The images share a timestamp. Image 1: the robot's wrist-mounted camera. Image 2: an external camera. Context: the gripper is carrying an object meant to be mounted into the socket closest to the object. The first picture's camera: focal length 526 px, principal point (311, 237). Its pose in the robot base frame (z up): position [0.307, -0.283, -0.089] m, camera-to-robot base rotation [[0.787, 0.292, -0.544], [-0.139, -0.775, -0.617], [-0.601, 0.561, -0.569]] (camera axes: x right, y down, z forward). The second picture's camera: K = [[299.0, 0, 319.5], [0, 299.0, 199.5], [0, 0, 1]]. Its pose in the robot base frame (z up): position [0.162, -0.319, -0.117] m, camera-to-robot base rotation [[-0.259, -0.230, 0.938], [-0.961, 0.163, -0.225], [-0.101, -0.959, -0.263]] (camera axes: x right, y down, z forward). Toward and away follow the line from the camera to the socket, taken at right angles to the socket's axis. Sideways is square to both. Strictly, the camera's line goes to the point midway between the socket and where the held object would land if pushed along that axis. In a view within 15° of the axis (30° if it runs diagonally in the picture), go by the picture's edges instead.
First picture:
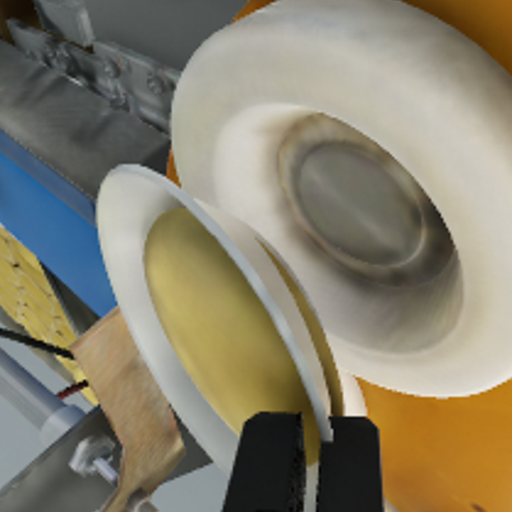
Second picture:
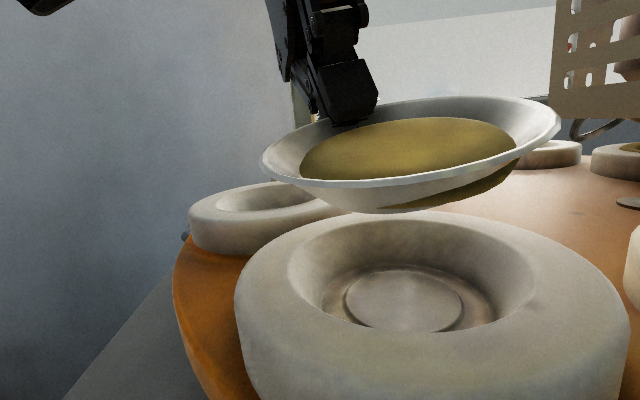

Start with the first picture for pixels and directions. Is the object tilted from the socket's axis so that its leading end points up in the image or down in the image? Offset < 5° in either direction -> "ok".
Down
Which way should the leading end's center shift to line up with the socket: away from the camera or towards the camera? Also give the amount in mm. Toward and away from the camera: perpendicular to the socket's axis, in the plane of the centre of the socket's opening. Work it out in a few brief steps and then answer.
The first picture: leading end at (253, 315), socket at (324, 243)
The second picture: leading end at (394, 175), socket at (399, 256)
Let g be the gap along the axis, d the offset away from the first picture's camera, and s the offset downward in the first picture
s ≈ 0.4 mm
In the first picture it looks 21.2 mm out along the axis: 0.82 g + 0.58 d = 21.2
In the second picture it looks -0.6 mm across the axis (right is positive): 0.98 d + 0.19 s = -0.6
Solving: g = 26.3 mm, d = -0.7 mm
Answer: 0.7 mm away
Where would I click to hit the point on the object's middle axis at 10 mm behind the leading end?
(214, 339)
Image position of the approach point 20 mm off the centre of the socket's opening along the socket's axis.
(271, 295)
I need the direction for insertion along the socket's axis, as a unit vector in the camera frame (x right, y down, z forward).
[0.60, -0.56, 0.57]
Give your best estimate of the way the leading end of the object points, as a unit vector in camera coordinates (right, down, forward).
[0.72, -0.40, 0.57]
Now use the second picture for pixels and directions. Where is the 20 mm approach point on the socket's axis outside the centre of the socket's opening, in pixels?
(397, 196)
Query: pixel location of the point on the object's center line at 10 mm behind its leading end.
(391, 143)
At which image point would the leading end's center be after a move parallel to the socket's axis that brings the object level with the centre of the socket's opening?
(397, 255)
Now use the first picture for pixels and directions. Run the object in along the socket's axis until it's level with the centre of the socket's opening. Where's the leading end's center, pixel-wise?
(327, 243)
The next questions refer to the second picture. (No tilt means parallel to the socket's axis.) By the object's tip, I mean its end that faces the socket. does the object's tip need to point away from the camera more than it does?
no
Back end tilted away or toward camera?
toward
